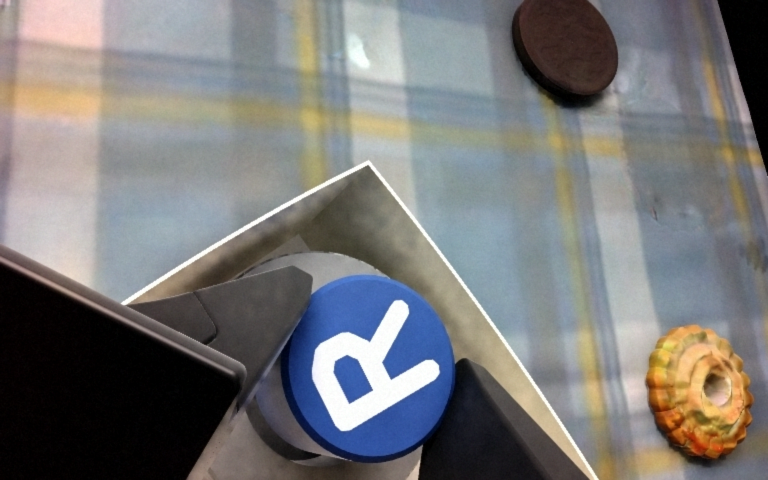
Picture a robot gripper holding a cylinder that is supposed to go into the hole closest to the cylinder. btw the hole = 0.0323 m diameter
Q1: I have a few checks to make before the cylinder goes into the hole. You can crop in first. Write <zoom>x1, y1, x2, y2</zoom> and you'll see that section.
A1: <zoom>210, 190, 500, 480</zoom>
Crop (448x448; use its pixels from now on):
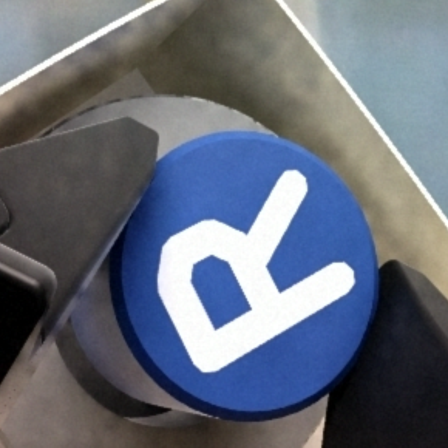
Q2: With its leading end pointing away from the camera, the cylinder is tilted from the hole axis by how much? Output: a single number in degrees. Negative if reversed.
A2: +4
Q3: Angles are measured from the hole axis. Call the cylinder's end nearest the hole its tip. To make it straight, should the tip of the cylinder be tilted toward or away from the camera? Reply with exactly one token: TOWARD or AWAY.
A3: TOWARD
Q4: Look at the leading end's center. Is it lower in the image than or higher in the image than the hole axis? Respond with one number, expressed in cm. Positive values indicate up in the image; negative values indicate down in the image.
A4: +0.05
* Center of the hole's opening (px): (174, 293)
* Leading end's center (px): (179, 288)
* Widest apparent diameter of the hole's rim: 259 px
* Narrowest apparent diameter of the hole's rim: 241 px
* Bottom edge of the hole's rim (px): (193, 424)
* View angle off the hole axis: 17°
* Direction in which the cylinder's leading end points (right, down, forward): [-0.33, 0.26, 0.91]
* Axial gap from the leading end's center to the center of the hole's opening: 0.27 cm
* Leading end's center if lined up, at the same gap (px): (181, 292)
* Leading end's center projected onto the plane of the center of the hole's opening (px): (172, 289)
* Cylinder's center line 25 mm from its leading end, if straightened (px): (253, 275)
